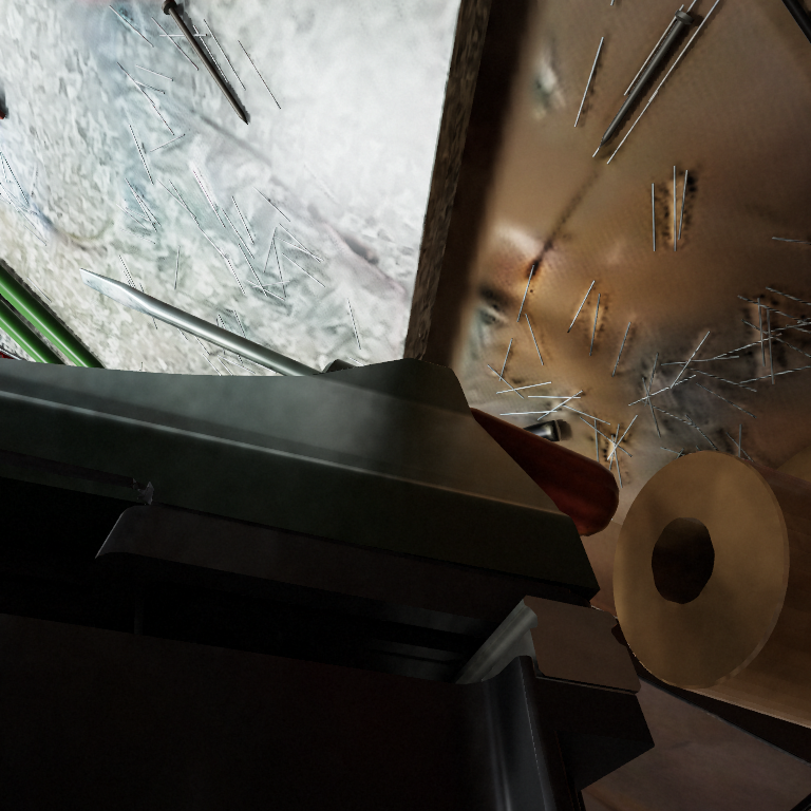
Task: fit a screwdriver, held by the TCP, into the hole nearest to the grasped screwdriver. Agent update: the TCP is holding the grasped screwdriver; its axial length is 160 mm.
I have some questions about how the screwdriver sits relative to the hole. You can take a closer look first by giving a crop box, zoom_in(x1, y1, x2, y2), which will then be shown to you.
zoom_in(490, 410, 790, 710)
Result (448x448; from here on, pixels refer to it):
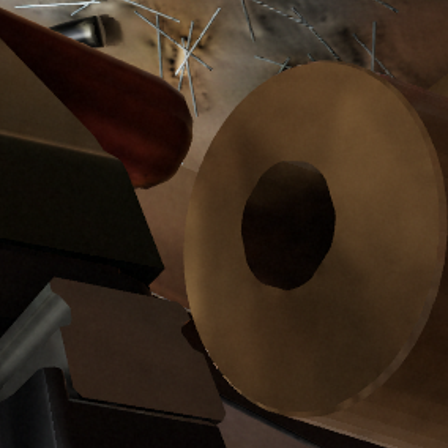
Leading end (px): [178, 150]
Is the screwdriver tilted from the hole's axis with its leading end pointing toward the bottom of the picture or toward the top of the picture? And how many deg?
Down, 6°
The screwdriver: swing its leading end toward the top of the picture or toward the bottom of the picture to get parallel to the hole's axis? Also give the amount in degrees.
Up, 6°
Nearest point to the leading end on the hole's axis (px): [189, 191]
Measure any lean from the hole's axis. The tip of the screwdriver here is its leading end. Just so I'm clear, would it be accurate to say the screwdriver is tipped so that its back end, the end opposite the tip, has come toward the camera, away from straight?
No
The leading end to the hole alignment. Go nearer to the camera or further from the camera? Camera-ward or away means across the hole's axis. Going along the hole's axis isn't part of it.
Nearer
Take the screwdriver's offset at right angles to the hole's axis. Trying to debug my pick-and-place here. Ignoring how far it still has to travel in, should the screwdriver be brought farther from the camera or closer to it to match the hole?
Closer
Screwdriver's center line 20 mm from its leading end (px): [72, 102]
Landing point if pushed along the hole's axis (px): [268, 180]
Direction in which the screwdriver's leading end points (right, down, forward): [0.91, 0.40, -0.08]
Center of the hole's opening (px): [284, 222]
